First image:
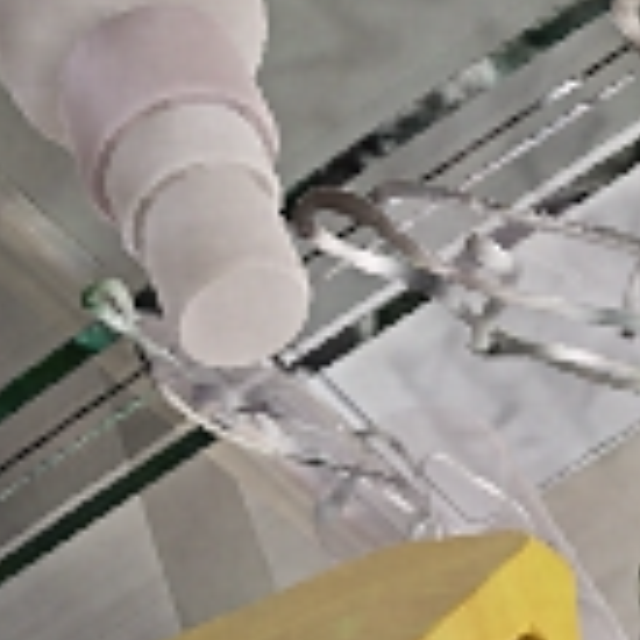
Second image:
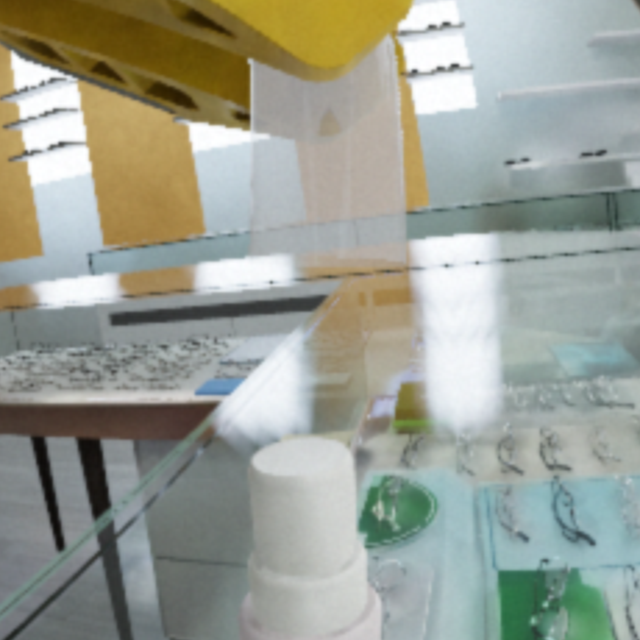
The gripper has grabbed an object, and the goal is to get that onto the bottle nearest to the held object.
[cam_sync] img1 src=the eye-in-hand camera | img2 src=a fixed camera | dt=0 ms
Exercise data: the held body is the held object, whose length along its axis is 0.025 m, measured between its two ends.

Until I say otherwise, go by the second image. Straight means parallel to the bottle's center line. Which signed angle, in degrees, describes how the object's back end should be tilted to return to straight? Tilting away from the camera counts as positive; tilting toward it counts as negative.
-10°

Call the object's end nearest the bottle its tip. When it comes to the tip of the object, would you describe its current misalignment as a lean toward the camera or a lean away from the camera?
Toward

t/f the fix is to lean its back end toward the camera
true

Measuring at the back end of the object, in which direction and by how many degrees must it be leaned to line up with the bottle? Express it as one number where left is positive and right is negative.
+8°

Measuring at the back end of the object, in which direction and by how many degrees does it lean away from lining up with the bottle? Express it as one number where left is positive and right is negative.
-8°

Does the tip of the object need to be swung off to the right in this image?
Yes.

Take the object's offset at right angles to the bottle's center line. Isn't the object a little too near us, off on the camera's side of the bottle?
Yes

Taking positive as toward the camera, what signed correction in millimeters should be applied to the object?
-5.0 mm

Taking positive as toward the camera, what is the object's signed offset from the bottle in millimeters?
+5.0 mm

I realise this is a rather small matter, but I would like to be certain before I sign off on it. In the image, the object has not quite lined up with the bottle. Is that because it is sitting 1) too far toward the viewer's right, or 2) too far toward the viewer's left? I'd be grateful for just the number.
1

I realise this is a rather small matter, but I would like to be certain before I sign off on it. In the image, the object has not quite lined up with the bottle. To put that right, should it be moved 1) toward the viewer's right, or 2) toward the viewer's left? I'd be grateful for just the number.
2
